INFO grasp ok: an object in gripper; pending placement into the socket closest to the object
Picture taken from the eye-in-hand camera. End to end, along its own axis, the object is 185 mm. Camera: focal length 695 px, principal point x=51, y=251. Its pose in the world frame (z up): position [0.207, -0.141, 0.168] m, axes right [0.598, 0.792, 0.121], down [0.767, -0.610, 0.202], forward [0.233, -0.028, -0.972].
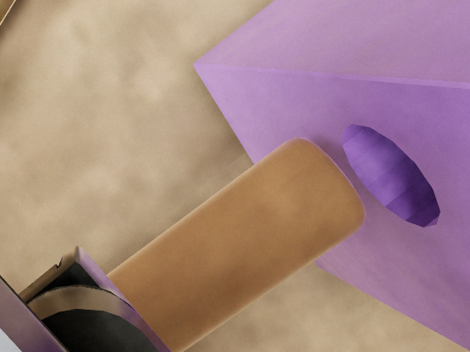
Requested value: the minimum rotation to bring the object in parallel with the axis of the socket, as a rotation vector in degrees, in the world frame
[-11, 0, -2]
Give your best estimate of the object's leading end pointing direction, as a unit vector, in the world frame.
[-0.04, 0.98, 0.19]
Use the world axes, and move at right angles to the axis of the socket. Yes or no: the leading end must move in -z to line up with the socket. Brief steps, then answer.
Move down in the image ≈ 5.1 mm, along [0.91, 0.00, 0.40]
Move away from the camera ≈ -6.0 mm, along [0.40, 0.00, -0.91]
z: 5.1 × 0.4 + -6.0 × -0.91 = 7.5 mm
Final answer: No
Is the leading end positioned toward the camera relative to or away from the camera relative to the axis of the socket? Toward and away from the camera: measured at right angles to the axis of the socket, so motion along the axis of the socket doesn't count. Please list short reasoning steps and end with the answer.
Leading end at x=337, y=174, socket at x=388, y=176
Gap along the axis ≈ 3.6 mm
Pushed straight in, it lands at x=354, y=161
Its miss has a component of 15.0 px away from the camera
Scale that way ≈ 2.51 px/mm
Offset = 15.0 / 2.51 = 6.0 mm
Final answer: Away
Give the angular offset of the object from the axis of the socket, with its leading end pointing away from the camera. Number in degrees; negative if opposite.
-11
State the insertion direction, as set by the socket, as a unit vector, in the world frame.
[0.00, 1.00, 0.00]
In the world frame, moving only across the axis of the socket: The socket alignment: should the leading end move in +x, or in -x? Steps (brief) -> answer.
Move down in the image ≈ 5.1 mm, along [0.91, 0.00, 0.40]
Move away from the camera ≈ -6.0 mm, along [0.40, 0.00, -0.91]
x: 5.1 × 0.91 + -6.0 × 0.4 = 2.2 mm
Final answer: +x
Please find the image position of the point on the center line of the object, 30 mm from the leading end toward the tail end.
x=187, y=279
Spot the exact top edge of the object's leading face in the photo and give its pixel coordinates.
x=302, y=131
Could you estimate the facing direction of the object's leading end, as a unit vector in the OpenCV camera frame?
[0.78, -0.59, -0.22]
